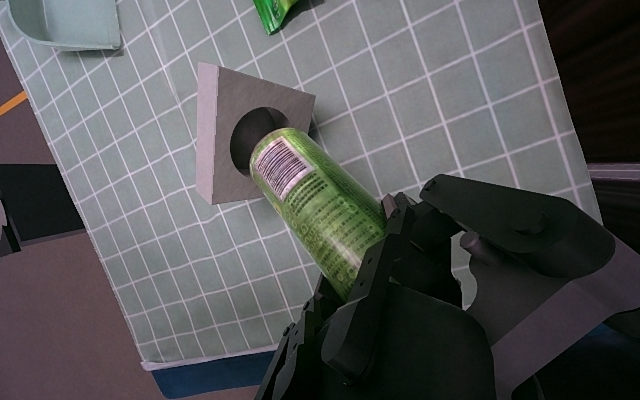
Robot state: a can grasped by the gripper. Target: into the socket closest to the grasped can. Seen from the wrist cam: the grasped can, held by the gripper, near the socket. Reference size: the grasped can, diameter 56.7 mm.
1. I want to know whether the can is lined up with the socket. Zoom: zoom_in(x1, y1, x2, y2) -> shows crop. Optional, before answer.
zoom_in(140, 30, 400, 290)
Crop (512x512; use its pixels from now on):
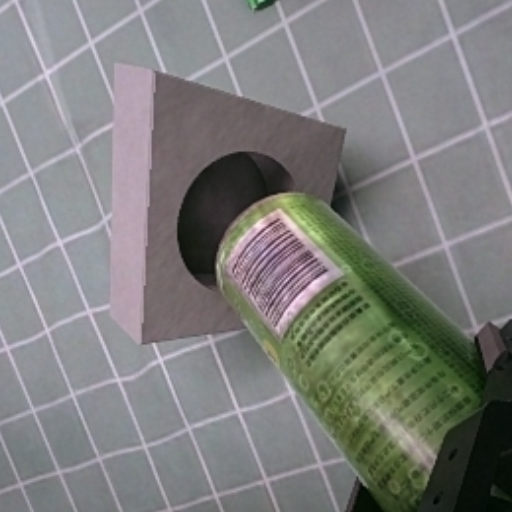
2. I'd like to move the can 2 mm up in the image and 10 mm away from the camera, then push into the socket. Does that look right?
No. That move goes the wrong way. Tilt the can's rear end 16° up in the image and 4° towards the camera, pivoting on its leading end. Move the can 2 mm up in the image and 10 mm towards the camera. Then slide it straight in.
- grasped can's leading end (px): [273, 248]
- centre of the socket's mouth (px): [246, 228]
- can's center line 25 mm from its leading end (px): [306, 284]
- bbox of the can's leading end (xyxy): [214, 190, 325, 297]
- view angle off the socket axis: 37°
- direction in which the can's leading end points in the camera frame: [-0.60, -0.66, 0.45]
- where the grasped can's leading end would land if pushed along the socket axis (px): [261, 242]
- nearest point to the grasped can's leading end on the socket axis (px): [258, 234]
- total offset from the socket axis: 11 mm
